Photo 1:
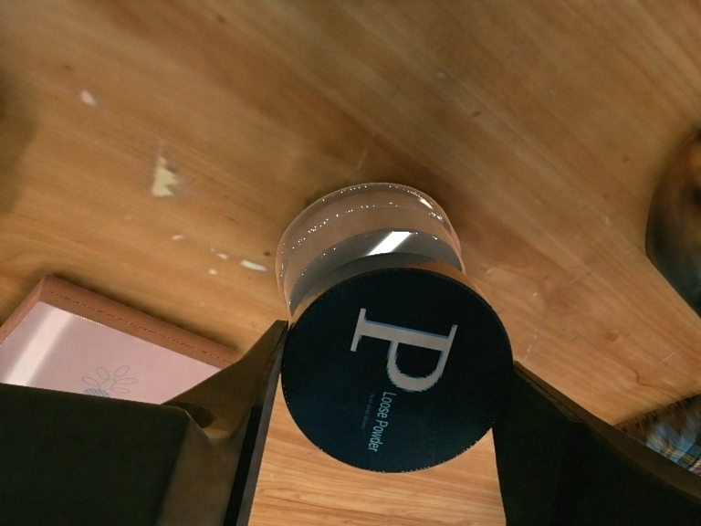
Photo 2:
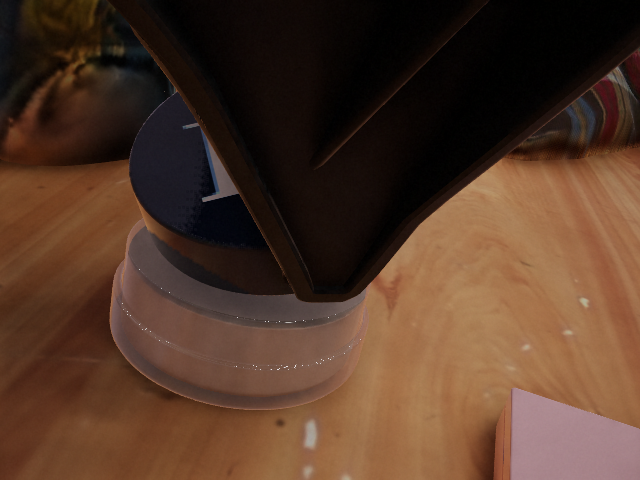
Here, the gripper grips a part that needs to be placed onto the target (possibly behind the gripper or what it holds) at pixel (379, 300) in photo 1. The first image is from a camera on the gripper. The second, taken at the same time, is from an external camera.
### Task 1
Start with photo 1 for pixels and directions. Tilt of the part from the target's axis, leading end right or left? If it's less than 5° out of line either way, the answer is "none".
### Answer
none
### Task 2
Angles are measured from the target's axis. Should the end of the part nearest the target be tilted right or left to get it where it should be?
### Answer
left
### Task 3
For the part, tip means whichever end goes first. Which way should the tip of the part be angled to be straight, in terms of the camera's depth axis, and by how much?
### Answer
Toward the camera, 27°
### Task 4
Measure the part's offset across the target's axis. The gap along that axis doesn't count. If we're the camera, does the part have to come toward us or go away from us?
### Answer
toward us
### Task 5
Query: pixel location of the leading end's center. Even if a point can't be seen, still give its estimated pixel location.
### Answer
(392, 353)
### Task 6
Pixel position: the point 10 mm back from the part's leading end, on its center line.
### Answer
(396, 371)
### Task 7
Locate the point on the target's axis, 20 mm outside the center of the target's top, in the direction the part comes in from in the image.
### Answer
(395, 351)
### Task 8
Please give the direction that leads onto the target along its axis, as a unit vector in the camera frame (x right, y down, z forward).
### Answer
[-0.19, -0.68, 0.70]
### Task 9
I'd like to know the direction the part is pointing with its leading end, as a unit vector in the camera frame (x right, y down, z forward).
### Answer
[-0.01, -0.32, 0.95]
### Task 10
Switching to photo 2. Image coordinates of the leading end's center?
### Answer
(284, 185)
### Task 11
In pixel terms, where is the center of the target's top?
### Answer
(252, 253)
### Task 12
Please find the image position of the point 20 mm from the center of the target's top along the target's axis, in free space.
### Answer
(268, 174)
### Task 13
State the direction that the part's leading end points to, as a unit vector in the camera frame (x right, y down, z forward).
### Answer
[0.09, 0.68, 0.73]
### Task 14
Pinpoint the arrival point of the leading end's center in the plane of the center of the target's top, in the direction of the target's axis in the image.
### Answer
(271, 251)
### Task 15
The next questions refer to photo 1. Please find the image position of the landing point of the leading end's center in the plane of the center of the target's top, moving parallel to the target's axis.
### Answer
(379, 311)
